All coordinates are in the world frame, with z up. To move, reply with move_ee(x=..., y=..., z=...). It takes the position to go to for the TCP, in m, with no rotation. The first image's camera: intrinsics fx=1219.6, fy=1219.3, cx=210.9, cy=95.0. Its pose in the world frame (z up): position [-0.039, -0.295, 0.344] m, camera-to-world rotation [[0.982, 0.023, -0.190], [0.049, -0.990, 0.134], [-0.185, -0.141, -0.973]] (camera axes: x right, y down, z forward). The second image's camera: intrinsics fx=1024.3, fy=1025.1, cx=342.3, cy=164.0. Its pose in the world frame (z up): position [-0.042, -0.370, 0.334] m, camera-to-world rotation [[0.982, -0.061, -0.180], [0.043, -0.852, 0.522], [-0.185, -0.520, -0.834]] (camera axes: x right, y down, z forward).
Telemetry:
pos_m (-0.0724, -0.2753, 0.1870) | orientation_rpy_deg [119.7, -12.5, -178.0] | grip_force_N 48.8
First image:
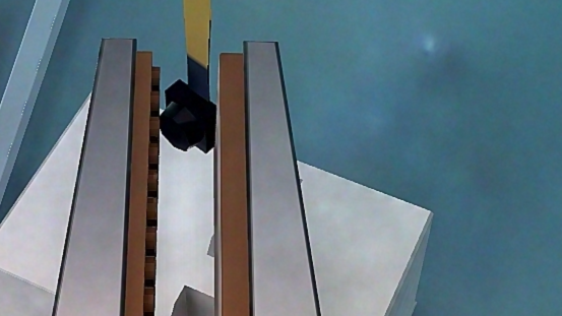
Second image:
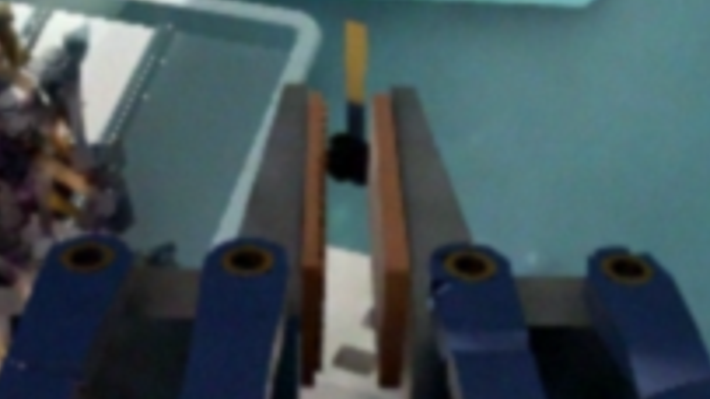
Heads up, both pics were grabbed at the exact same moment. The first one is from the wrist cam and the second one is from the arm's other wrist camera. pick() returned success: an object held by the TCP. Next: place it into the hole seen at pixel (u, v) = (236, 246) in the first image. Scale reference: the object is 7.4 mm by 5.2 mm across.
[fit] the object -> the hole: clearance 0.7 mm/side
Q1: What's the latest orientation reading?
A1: [119.7, -12.5, -178.0]

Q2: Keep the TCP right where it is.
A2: move_ee(x=-0.0724, y=-0.2753, z=0.1870)

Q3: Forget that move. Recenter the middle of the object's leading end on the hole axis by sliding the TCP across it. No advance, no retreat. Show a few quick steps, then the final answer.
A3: Now at (-0.0724, -0.2753, 0.1870)
Move by (0.0060, 0.0022, -0.0021)
x: -0.0724 + 0.0060 = -0.0664
y: -0.2753 + 0.0022 = -0.2731
z: 0.1870 - 0.0021 = 0.1849
Answer: move_ee(x=-0.0664, y=-0.2731, z=0.1849)
